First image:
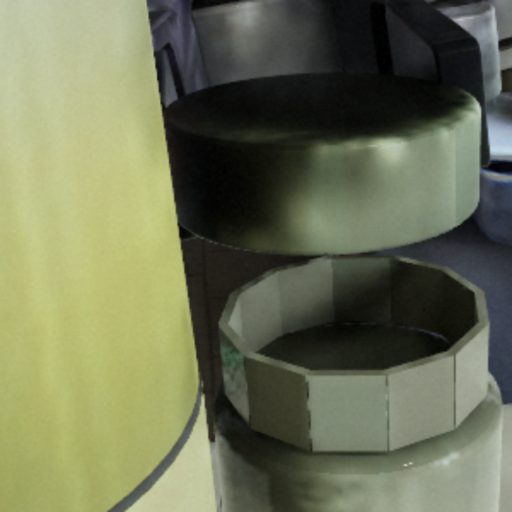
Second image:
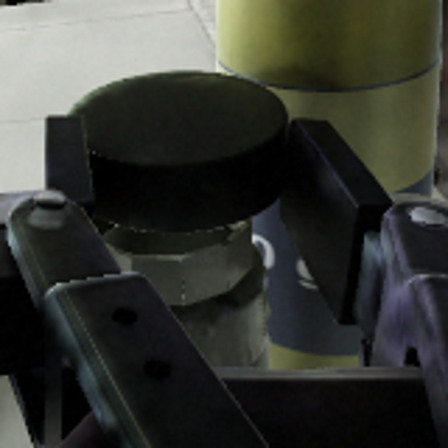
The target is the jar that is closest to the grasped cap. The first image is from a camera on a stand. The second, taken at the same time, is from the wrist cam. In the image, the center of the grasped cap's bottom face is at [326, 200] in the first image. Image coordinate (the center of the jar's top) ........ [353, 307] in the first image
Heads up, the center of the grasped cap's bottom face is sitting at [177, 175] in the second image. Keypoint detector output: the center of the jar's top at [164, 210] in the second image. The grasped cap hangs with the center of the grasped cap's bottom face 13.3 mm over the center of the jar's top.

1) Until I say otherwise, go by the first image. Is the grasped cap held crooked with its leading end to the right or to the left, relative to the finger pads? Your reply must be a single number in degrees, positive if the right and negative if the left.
-8
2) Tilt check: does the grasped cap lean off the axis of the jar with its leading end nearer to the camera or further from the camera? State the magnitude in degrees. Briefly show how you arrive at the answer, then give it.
If it were straight, the grasped cap would be seen about 70° from end-on
It's seen about 71° from end-on
Its top leans 71 - 70 = 1° further from the camera, so its leading end points nearer to the camera
Answer: 1° nearer
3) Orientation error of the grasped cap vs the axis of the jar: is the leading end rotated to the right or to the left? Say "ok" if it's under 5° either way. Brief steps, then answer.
Leading end at [326, 200]
10 mm back along its center line: [322, 133]
If it were straight, that would be at [322, 133]
The difference has a component of 0.1 px to the right
At about 7.09 px/mm, that's 0.1 / 7.09 = 0.0 mm
Its top leans asin(0.0 / 10) = 0° that way
Answer: ok
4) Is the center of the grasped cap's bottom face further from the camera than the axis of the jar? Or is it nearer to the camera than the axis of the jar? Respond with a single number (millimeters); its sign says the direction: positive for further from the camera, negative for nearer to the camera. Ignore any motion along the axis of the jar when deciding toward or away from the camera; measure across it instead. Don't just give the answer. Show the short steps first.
The first image: leading end at [326, 200], jar at [353, 307]
The second image: leading end at [177, 175], jar at [164, 210]
Let g be the gap along the axis, d the offset away from the first image's camera, and s the offset to the right in the first image
s ≈ -3.3 mm
In the first image it looks 15.7 mm out along the axis: 0.89 g + 0.45 d + 0.01 s = 15.7
In the second image it looks 6.9 mm out along the axis: 0.86 g - 0.52 d + 0.02 s = 6.9
Solving: g = 13.3 mm, d = 8.6 mm
Answer: 8.6
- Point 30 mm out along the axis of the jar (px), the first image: [345, 101]
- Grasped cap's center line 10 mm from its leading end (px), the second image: [174, 132]
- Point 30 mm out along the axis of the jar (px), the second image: [155, 85]
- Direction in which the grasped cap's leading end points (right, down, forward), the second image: [0.12, 0.91, 0.40]
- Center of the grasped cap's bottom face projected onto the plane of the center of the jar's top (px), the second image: [180, 230]
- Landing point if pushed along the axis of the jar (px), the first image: [329, 282]
